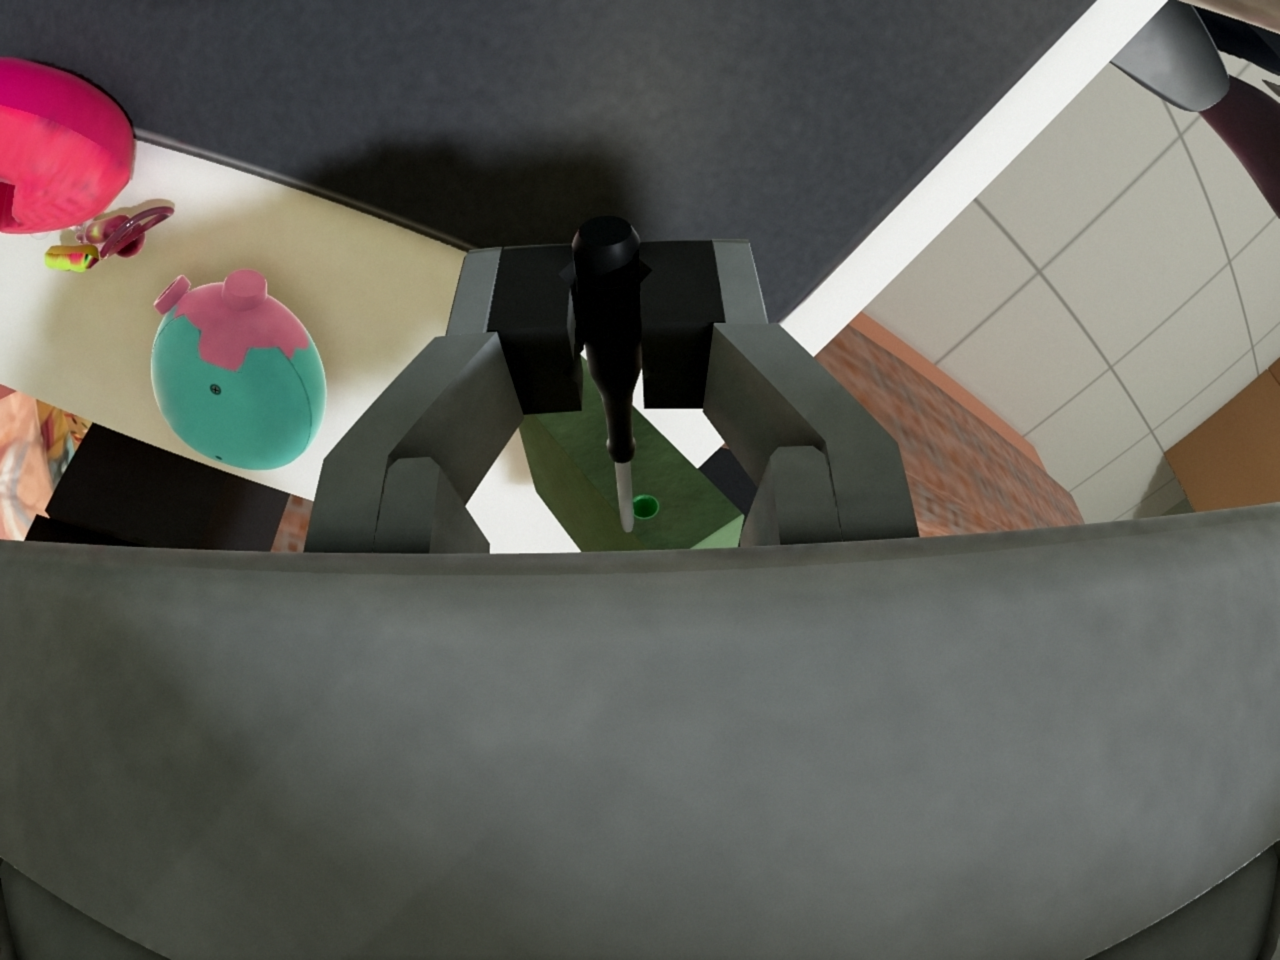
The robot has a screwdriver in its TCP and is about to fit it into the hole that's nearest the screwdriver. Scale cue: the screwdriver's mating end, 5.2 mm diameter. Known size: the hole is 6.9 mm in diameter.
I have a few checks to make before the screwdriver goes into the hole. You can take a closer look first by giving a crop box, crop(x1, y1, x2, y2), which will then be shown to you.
crop(540, 430, 730, 620)
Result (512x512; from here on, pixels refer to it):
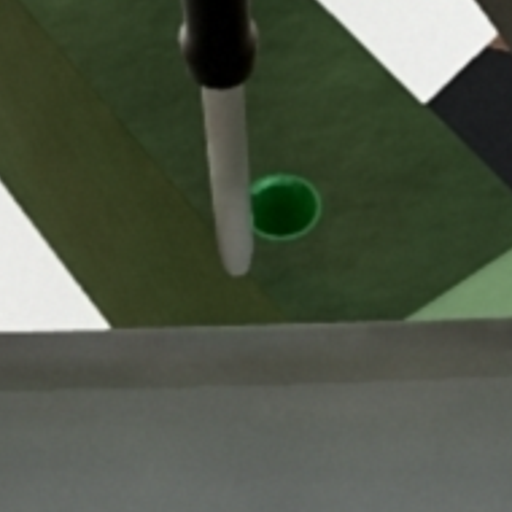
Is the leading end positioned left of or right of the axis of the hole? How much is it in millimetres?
left, 4.4 mm
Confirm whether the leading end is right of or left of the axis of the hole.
left
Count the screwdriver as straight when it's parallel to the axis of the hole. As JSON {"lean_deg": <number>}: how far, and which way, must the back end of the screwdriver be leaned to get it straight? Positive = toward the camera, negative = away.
{"lean_deg": -8}
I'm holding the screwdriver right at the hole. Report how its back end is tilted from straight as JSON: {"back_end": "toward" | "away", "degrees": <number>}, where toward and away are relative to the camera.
{"back_end": "toward", "degrees": 8}
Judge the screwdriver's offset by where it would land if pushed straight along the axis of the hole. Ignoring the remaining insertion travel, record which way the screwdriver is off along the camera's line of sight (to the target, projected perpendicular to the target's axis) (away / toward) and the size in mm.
Toward, 7.2 mm
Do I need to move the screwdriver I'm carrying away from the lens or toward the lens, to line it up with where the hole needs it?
I need to move it away from the lens.
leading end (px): [237, 271]
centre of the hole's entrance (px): [280, 206]
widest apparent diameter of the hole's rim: 72 px
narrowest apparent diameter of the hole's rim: 58 px
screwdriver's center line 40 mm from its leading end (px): [217, 28]
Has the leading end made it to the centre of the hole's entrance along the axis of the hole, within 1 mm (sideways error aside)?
yes
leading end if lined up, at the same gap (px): [280, 206]
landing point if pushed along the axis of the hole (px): [237, 272]
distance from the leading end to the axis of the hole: 8.4 mm
